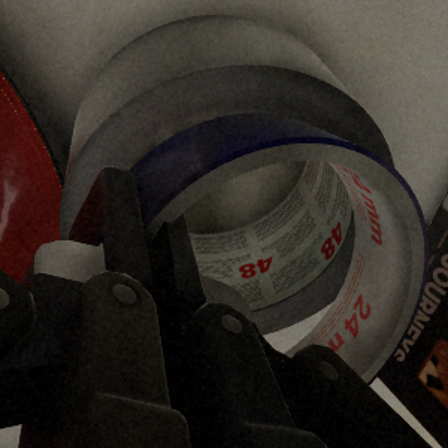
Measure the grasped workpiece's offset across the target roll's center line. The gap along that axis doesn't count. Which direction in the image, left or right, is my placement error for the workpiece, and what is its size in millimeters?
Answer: Left, 1.0 mm

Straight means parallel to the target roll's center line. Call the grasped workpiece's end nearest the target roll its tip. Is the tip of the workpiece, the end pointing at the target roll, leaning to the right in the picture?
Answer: No

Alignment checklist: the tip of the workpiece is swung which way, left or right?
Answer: left

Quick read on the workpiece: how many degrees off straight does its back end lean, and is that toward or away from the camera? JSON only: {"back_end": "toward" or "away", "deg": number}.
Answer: {"back_end": "toward", "deg": 8}

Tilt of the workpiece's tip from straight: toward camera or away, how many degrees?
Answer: Away, 8°
